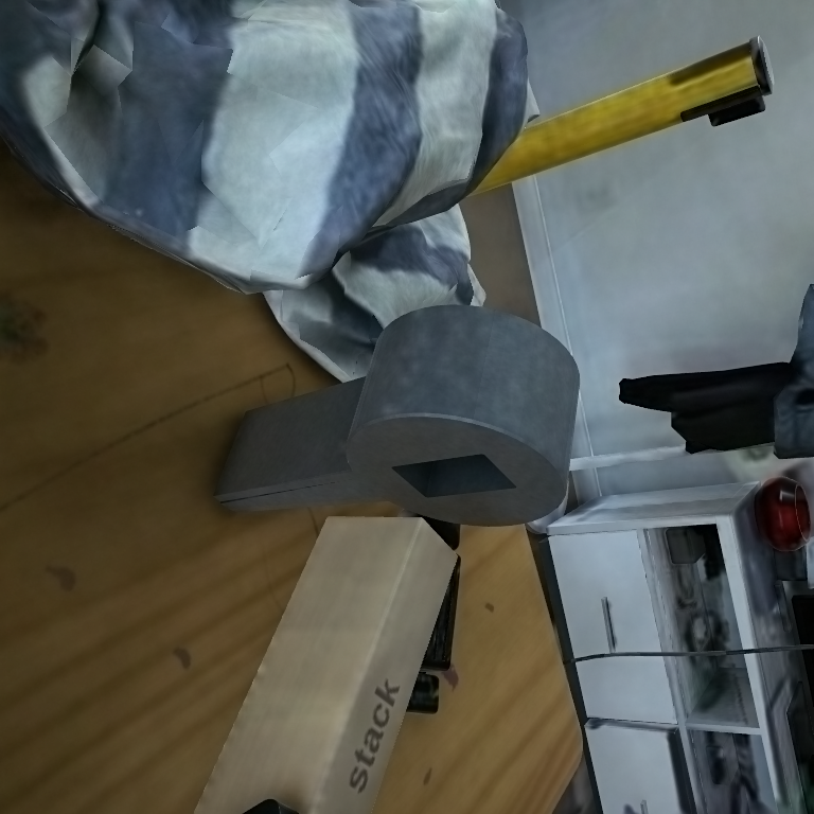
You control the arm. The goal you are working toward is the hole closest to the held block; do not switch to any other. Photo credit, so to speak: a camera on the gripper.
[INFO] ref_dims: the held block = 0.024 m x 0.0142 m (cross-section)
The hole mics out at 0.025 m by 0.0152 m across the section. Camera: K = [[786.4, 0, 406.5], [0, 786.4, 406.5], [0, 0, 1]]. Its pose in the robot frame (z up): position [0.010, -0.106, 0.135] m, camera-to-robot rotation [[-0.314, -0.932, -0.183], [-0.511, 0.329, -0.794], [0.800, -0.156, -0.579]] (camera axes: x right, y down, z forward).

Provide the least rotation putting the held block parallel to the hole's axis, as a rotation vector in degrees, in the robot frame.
[4, 3, 6]
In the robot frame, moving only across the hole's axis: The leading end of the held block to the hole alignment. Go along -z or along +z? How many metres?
-z, 0.0012 m
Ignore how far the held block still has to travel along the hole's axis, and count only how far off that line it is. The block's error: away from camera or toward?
Toward the camera.
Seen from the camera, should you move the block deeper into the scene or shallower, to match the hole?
Deeper
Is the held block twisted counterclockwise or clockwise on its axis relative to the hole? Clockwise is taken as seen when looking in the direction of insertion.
clockwise
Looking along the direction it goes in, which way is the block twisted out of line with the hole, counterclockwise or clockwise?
It's twisted 2° clockwise out of line.
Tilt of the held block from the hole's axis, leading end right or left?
right
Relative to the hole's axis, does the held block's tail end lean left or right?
left
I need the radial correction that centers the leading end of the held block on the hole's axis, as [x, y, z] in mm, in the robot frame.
[-13.5, -10.3, -1.2]
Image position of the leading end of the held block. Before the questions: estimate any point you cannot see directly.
(391, 534)
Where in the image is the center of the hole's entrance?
(453, 477)
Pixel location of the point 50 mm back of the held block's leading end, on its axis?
(286, 800)
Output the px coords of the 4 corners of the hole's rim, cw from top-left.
(390, 467), (483, 453), (517, 487), (426, 497)
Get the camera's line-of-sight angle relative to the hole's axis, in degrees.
63°
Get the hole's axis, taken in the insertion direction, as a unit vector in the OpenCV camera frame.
[0.22, -0.83, 0.52]
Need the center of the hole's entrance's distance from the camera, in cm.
17.9 cm
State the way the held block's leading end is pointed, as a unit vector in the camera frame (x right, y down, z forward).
[0.33, -0.78, 0.53]
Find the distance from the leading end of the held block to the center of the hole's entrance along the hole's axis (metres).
0.0225 m
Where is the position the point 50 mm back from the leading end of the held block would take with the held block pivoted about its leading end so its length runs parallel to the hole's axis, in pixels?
(322, 813)
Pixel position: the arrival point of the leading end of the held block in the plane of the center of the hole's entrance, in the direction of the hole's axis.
(415, 437)
